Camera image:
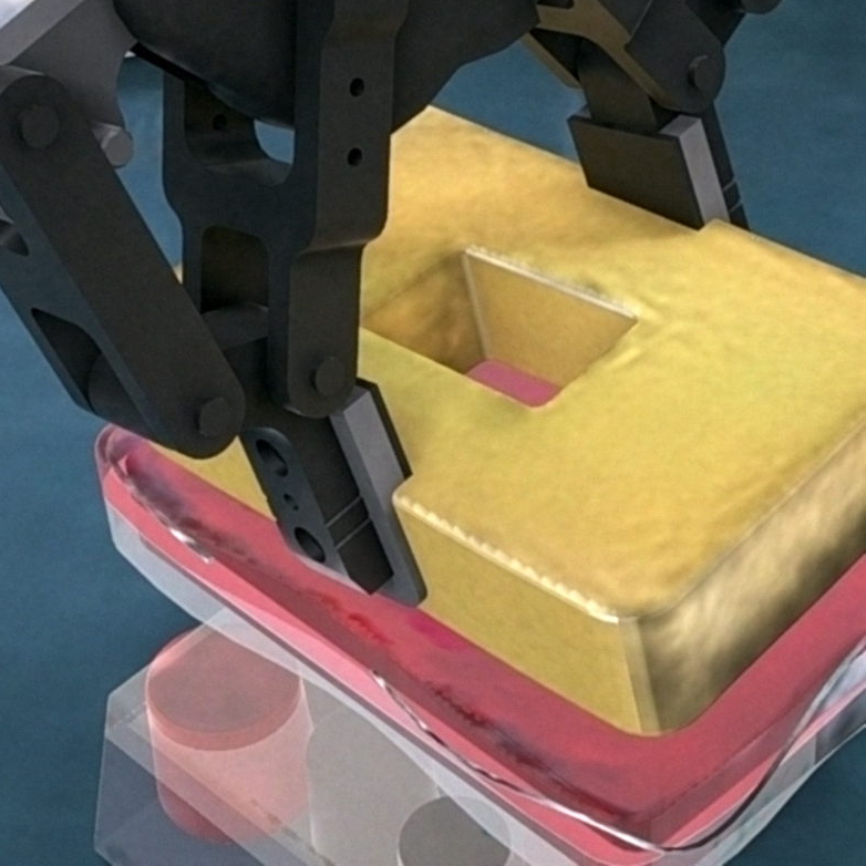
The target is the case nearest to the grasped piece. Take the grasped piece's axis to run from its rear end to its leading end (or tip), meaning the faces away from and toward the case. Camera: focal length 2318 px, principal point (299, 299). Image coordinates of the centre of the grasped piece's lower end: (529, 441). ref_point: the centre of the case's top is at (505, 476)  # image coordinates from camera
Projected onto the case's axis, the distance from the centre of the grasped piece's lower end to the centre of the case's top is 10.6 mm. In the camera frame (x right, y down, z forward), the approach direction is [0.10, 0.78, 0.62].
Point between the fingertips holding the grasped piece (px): (545, 433)
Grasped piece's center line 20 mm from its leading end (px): (506, 344)
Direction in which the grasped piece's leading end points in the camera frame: [0.23, 0.76, 0.61]
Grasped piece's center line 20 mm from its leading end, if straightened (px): (523, 342)
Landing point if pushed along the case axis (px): (531, 491)

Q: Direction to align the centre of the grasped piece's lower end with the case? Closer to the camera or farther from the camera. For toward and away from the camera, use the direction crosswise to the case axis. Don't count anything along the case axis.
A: Farther

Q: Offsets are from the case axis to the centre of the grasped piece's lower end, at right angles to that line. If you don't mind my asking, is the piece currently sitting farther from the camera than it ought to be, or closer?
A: closer

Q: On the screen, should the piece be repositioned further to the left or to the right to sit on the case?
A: It should be repositioned further to the left.

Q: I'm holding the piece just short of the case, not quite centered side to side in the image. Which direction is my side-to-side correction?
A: Leftward.

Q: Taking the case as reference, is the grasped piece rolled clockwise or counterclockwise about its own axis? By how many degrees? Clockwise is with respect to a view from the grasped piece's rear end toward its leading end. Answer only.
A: 0°

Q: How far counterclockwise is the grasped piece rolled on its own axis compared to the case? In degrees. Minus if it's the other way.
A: 0

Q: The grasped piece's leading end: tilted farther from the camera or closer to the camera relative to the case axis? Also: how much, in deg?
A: 0°

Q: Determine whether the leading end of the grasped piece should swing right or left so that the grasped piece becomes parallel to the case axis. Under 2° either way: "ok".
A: Left
